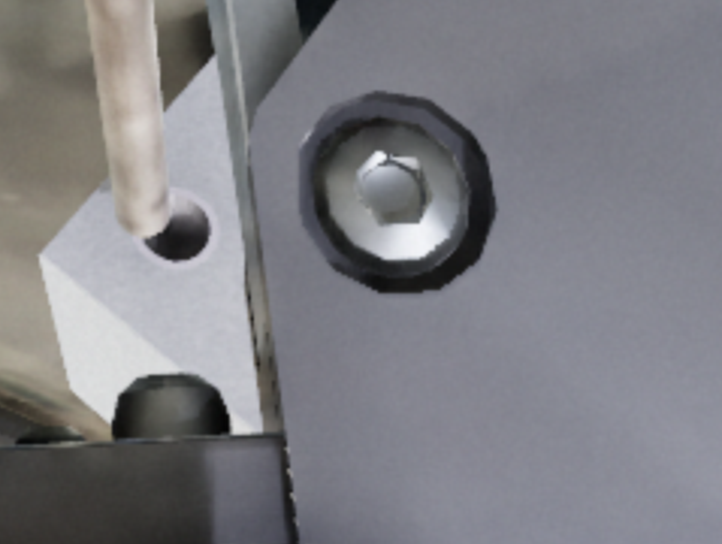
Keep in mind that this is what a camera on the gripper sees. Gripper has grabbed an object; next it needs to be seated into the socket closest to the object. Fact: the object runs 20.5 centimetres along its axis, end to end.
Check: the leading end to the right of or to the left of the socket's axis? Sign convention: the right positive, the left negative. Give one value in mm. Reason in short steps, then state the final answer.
Leading end at (143, 213), socket at (174, 227)
Gap along the axis ≈ 8.5 mm
Pushed straight in, it lands at (147, 243)
Its miss has a component of 28.9 px to the left
Scale that way ≈ 7.56 px/mm
Offset = 28.9 / 7.56 = 3.8 mm
=> -3.8
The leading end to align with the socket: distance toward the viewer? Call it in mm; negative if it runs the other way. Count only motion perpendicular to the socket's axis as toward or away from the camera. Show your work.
Leading end at (143, 213), socket at (174, 227)
Gap along the axis ≈ 8.5 mm
Pushed straight in, it lands at (147, 243)
Its miss has a component of 12.4 px toward the viewer
Scale that way ≈ 7.28 px/mm
Offset = 12.4 / 7.28 = 1.7 mm
=> -1.7
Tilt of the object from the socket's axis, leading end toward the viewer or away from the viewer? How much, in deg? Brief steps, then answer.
If it were straight, the object would be seen about 26° from end-on
It's seen about 26° from end-on
Its tail end leans 26 - 26 = 0°
=> 0°
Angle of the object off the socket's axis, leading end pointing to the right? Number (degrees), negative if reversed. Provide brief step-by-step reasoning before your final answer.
Leading end at (143, 213)
30 mm back along its center line: (126, 91)
If it were straight, that would be at (127, 93)
The difference has a component of 1.5 px to the left
At about 8.65 px/mm, that's 1.5 / 8.65 = 0.2 mm
Its tail end leans asin(0.2 / 30) = 0° that way
=> 0
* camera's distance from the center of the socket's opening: 23.0 cm
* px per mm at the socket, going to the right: 7.5
